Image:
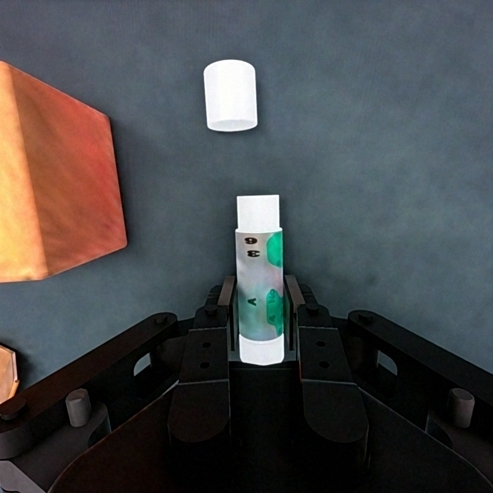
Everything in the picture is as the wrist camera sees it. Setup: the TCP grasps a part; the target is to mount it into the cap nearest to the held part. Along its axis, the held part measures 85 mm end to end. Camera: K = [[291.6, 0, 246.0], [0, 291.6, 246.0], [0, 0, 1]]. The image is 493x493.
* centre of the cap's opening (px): [232, 125]
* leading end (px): [257, 195]
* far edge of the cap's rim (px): [233, 130]
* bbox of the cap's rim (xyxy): [210, 120, 253, 130]
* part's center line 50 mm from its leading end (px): [260, 294]
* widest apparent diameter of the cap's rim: 43 px
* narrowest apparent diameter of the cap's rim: 10 px
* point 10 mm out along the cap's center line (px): [233, 147]
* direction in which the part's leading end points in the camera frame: [-0.03, -0.98, -0.17]
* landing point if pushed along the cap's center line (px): [254, 123]

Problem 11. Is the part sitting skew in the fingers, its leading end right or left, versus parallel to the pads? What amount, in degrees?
0°

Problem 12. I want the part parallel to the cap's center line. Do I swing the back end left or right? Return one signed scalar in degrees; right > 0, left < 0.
1

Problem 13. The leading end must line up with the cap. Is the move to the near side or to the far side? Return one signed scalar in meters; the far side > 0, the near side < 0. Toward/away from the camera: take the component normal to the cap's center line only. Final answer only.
0.0023

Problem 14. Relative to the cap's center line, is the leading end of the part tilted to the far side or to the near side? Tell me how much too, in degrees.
0°

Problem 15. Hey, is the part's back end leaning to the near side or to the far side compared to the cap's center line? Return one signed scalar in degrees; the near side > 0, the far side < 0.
0
